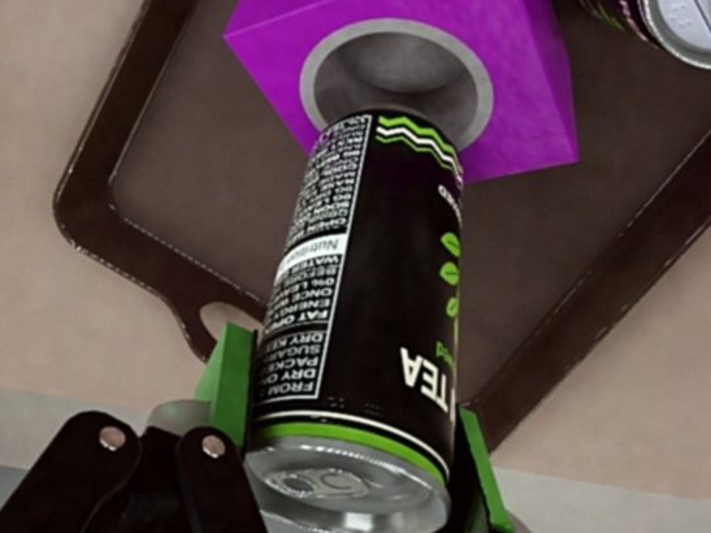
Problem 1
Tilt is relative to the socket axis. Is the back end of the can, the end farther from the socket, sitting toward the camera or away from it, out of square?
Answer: Toward the camera
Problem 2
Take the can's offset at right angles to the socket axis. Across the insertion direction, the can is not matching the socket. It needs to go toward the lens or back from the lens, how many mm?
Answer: Toward the lens, 21.0 mm.
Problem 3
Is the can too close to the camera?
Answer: No.
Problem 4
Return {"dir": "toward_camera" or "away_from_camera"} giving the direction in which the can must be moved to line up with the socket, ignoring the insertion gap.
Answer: {"dir": "toward_camera"}
